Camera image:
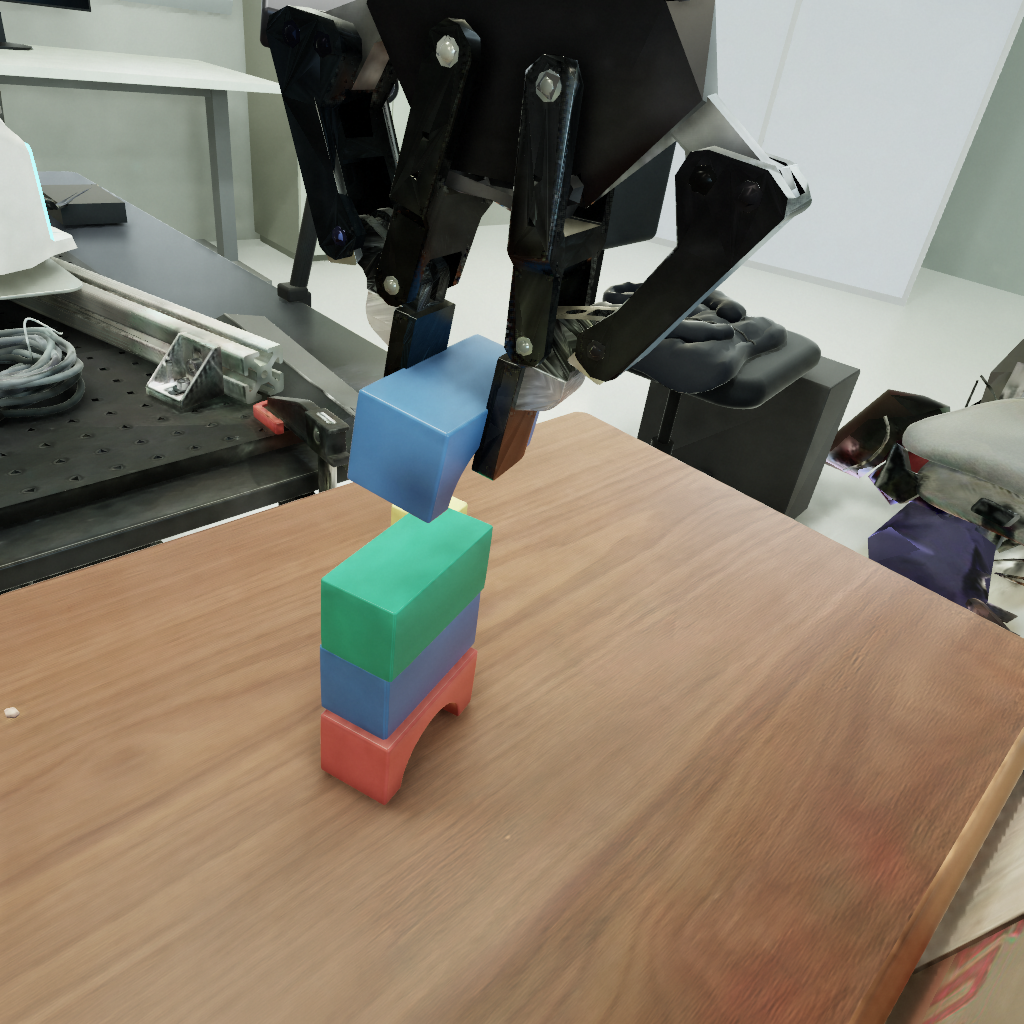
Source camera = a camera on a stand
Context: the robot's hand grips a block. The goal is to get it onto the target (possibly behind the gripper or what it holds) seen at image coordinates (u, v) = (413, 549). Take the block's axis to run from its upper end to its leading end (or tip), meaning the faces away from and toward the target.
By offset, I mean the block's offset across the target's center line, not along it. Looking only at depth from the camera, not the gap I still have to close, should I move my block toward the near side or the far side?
Toward the near side.
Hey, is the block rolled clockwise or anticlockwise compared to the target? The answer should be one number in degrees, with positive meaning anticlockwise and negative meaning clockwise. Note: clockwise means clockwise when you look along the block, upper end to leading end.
-1
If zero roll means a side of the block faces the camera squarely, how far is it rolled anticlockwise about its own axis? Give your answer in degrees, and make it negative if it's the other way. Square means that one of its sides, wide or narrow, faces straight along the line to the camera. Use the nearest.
-27
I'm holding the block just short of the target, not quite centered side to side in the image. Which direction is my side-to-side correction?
Leftward.
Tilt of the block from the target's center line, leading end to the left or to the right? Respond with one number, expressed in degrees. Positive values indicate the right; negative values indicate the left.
-6
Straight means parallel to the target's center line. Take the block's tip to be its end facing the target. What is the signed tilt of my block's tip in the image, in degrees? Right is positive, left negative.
-6°
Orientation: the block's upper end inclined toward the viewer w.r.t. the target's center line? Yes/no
yes
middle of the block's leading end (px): [445, 461]
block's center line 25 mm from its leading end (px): [460, 390]
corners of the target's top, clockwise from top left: [317, 578], [427, 497], [495, 525], [395, 615]
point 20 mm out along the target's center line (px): [416, 498]
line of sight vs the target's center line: 54°
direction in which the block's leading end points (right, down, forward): [-0.23, 0.78, 0.58]
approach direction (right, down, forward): [-0.13, 0.84, 0.53]
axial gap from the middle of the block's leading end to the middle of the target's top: 32.3 mm
